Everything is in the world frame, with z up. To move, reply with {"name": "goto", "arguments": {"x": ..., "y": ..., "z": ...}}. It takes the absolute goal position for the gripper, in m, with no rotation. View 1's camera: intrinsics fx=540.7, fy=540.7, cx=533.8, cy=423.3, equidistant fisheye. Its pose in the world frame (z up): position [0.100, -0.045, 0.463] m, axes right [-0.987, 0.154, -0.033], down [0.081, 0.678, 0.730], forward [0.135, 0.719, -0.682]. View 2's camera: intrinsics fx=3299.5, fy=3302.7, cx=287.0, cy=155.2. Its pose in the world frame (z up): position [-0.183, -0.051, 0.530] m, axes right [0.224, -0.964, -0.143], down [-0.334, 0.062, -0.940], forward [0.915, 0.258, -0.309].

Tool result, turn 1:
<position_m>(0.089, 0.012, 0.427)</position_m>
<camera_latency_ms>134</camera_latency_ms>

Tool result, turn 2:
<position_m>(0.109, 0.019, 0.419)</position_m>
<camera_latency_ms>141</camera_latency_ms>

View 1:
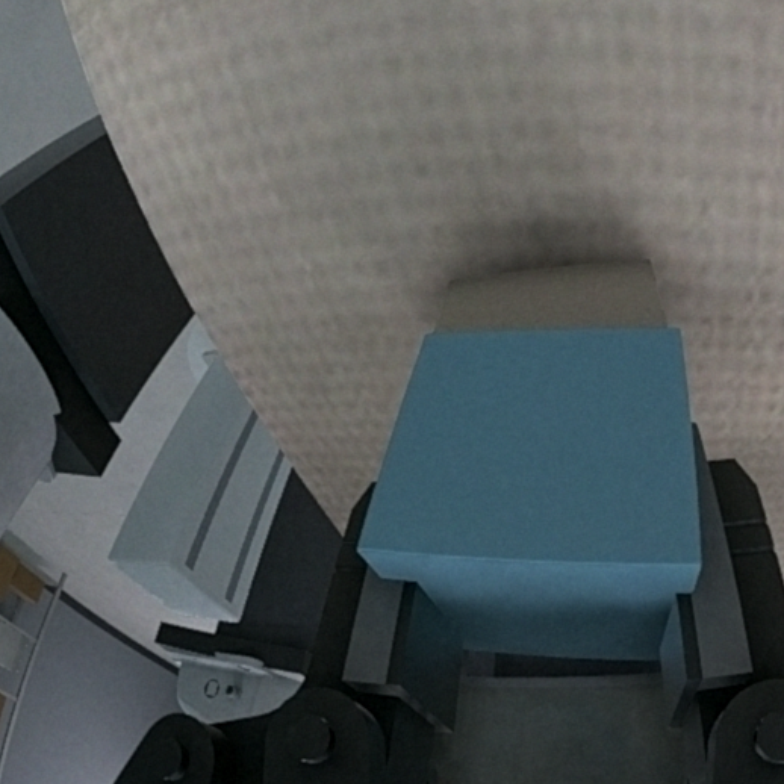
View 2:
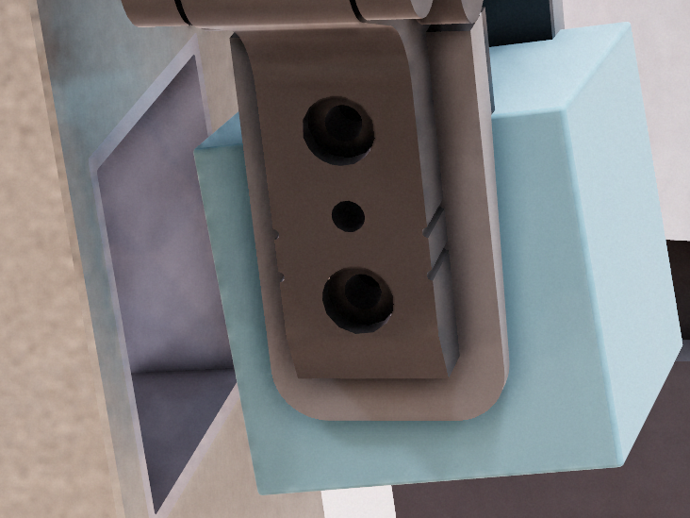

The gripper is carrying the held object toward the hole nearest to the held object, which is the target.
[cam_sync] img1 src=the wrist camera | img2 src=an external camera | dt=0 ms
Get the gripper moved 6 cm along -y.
{"name": "goto", "arguments": {"x": 0.109, "y": -0.041, "z": 0.419}}
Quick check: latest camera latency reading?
141 ms
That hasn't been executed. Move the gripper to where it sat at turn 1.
{"name": "goto", "arguments": {"x": 0.089, "y": 0.012, "z": 0.427}}
